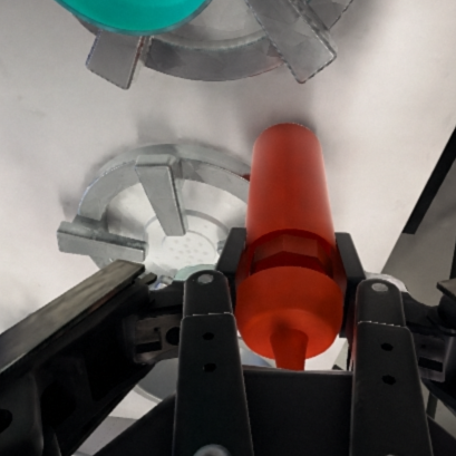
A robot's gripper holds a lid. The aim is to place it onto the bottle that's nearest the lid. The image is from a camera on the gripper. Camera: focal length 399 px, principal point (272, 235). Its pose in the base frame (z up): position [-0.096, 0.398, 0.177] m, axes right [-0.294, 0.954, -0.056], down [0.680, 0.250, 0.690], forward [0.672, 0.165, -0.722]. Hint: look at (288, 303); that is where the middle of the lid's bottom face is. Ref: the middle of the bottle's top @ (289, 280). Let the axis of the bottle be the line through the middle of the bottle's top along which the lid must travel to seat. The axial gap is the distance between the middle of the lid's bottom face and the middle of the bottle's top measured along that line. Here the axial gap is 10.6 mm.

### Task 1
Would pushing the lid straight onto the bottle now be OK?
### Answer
Yes. It's lined up and straight, so slide it straight on.

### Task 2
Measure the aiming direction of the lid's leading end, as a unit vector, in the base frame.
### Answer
[0.02, -0.01, -1.00]

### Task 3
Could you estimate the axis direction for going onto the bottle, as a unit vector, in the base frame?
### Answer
[0.00, 0.00, -1.00]

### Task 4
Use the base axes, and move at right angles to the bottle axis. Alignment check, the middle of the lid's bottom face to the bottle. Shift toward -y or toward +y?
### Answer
+y

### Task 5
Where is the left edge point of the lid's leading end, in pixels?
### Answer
(233, 301)

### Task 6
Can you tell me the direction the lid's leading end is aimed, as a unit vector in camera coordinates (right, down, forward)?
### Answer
[0.04, -0.68, 0.74]

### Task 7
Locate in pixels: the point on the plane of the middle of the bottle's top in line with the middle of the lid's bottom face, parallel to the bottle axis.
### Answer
(289, 277)

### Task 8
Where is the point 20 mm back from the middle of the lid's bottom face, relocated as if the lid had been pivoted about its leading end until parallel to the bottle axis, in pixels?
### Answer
(286, 360)

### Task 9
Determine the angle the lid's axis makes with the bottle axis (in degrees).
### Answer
1.6 degrees
